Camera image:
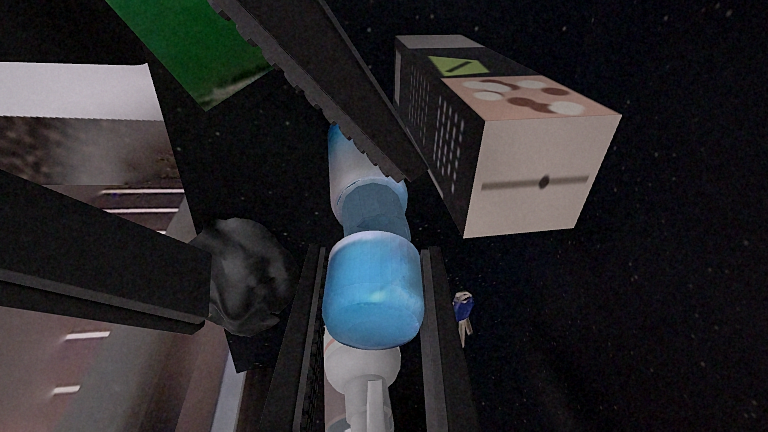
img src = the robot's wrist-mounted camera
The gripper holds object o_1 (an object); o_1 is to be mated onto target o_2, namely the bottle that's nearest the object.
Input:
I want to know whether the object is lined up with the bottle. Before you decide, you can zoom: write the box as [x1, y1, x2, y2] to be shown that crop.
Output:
[220, 130, 480, 390]
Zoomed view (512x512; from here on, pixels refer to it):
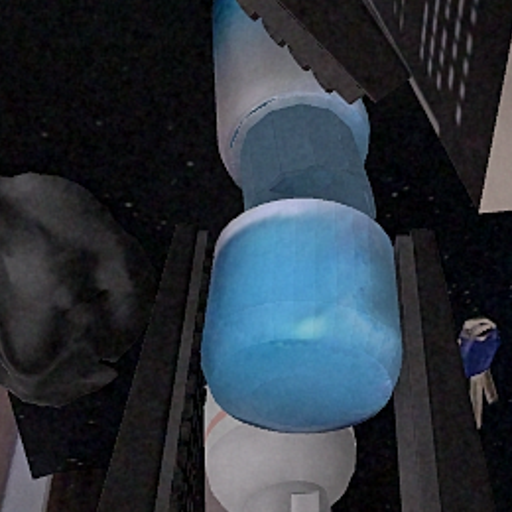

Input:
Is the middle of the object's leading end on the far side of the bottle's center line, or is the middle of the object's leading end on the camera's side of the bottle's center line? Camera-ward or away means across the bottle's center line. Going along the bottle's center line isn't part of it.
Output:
Camera's side

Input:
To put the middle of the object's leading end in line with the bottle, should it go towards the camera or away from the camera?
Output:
Away
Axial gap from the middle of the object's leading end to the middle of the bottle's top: 22.8 mm
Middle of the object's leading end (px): [304, 262]

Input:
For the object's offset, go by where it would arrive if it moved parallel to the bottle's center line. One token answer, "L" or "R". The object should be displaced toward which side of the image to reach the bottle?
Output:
R
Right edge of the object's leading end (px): [394, 255]
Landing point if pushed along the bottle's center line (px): [292, 196]
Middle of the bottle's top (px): [312, 219]
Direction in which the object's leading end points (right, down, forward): [0.00, -0.67, 0.74]

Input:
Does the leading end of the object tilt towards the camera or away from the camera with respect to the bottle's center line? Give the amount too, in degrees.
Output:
5 degrees towards
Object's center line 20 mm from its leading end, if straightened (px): [317, 334]
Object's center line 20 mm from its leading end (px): [302, 342]

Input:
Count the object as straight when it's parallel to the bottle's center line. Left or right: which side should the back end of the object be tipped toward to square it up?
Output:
Right
